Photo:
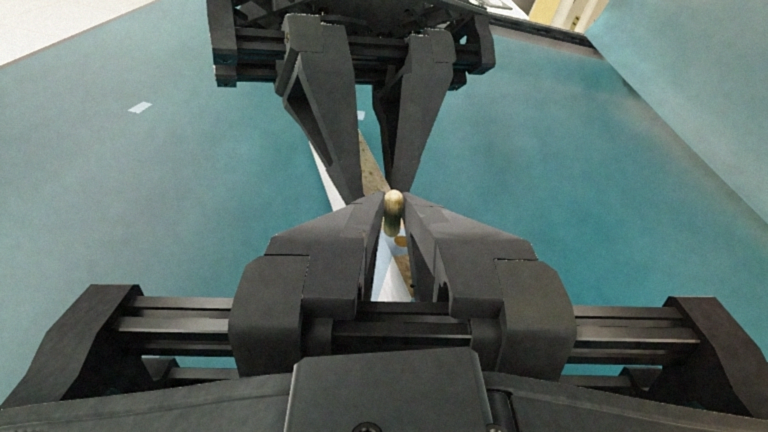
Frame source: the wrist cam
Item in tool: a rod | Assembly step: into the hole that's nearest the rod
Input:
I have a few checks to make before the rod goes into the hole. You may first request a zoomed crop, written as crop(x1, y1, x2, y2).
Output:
crop(350, 160, 450, 260)
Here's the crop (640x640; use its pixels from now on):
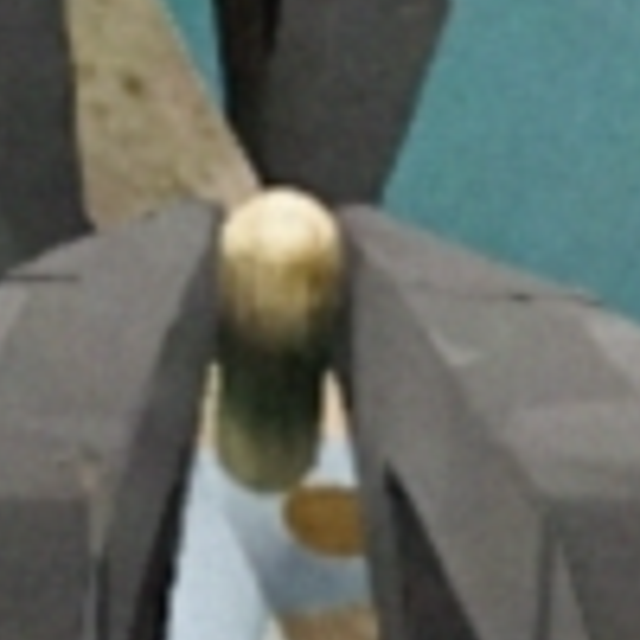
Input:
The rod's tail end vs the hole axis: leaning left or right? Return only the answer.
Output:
left
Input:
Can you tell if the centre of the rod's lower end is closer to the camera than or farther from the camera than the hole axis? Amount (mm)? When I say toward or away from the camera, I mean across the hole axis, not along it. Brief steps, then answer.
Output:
Lower end at x=266, y=462, hole at x=332, y=520
Gap along the axis ≈ 6.8 mm
Pushed straight in, it lands at x=248, y=526
Its miss has a component of 29.8 px closer to the camera
Scale that way ≈ 9.19 px/mm
Offset = 29.8 / 9.19 = 3.2 mm
Answer: closer, 3.2 mm
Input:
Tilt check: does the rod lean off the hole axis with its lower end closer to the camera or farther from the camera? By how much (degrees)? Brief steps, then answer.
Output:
Lower end at x=266, y=462
20 mm back along its center line: x=278, y=277
If it were straight, that would be at x=325, y=253
The difference has a component of 31.0 px closer to the camera
At about 9.13 px/mm, that's 31.0 / 9.13 = 3.4 mm
Its tail end leans asin(3.4 / 20) = 10° that way, so its lower end points farther from the camera
Answer: farther, 10°
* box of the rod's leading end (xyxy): [212, 420, 320, 505]
